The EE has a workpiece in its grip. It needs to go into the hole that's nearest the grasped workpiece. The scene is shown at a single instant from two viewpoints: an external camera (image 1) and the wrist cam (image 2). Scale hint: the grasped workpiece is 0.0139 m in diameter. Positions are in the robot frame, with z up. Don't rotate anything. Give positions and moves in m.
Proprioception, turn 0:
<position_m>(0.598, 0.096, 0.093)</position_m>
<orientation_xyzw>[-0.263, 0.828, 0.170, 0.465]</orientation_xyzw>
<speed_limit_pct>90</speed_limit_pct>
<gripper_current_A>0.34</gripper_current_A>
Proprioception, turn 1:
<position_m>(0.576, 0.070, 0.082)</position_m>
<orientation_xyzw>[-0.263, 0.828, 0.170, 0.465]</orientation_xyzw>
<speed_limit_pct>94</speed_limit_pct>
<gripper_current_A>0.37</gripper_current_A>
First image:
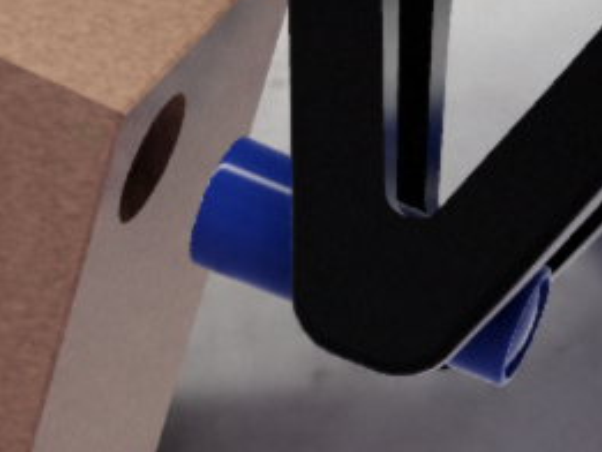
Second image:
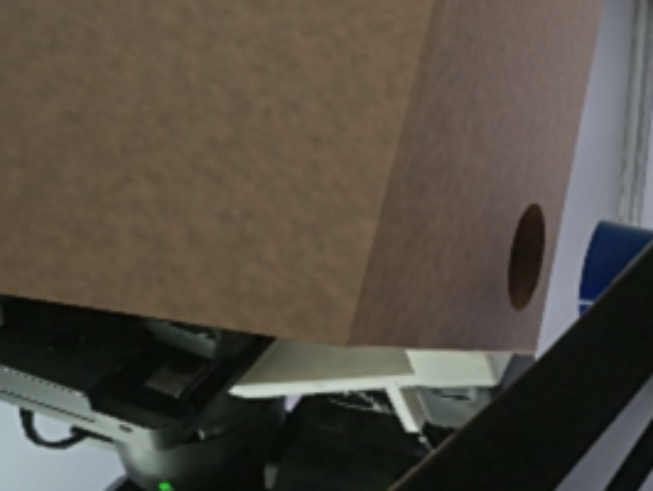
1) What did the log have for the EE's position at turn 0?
(0.598, 0.096, 0.093)
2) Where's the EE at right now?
(0.576, 0.070, 0.082)
